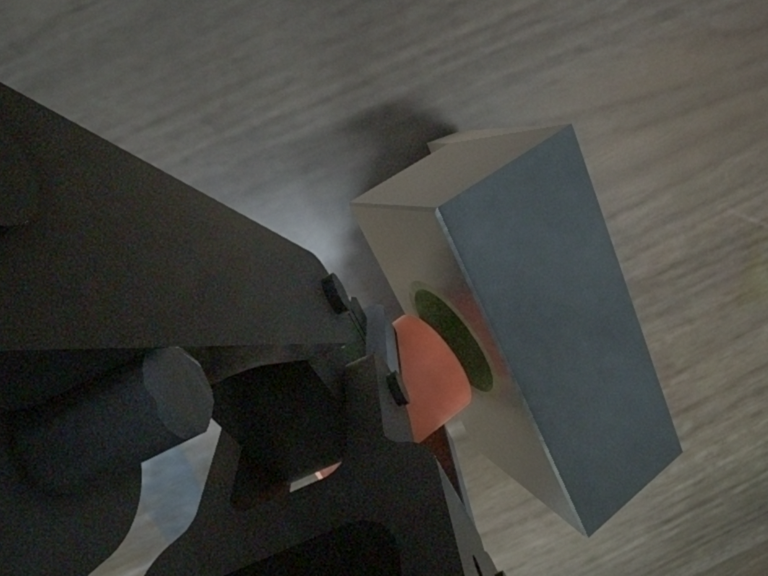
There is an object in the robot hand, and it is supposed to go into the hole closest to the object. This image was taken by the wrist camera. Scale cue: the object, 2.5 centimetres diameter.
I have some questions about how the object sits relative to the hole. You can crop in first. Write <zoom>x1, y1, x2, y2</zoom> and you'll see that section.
<zoom>330, 250, 560, 480</zoom>
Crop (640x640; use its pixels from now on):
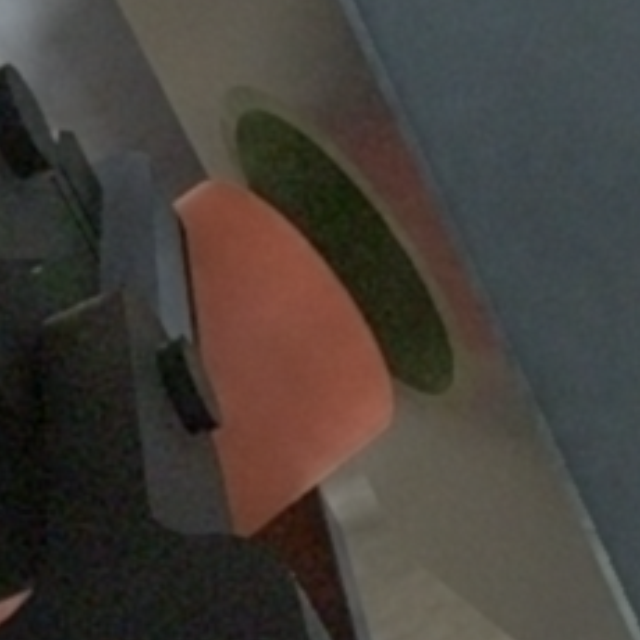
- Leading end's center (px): (291, 304)
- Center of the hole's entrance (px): (338, 252)
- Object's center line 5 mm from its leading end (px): (245, 338)
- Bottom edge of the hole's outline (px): (441, 394)
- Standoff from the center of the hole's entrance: 2.9 mm
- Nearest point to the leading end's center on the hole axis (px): (308, 273)
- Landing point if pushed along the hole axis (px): (319, 284)

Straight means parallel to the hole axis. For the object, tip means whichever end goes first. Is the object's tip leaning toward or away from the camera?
It's leaning away from the camera.

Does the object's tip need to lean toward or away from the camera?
It needs to lean toward the camera.

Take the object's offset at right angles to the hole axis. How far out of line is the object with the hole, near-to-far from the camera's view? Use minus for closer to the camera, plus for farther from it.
+9.7 mm

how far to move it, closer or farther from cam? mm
closer, 9.7 mm
